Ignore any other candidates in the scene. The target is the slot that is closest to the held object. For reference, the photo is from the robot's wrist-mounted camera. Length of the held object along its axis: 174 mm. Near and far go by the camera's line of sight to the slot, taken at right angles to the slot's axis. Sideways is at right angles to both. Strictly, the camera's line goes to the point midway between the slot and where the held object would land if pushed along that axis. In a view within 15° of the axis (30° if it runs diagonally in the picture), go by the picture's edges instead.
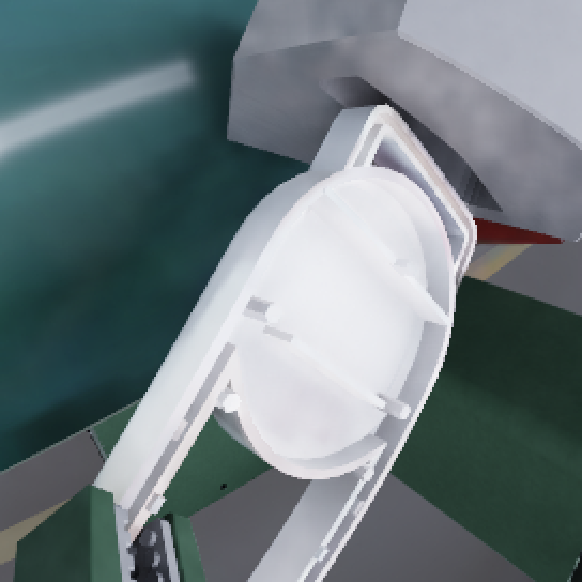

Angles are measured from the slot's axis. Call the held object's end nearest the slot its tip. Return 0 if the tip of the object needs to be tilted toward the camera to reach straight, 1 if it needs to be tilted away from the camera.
0

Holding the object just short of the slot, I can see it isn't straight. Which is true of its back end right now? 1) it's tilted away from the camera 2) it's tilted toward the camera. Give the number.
2

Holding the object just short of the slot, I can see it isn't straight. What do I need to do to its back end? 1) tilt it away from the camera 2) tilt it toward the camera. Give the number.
1

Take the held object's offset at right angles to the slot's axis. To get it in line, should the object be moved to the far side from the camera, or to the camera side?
To the far side from the camera, 5.9 mm.

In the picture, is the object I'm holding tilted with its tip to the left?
No
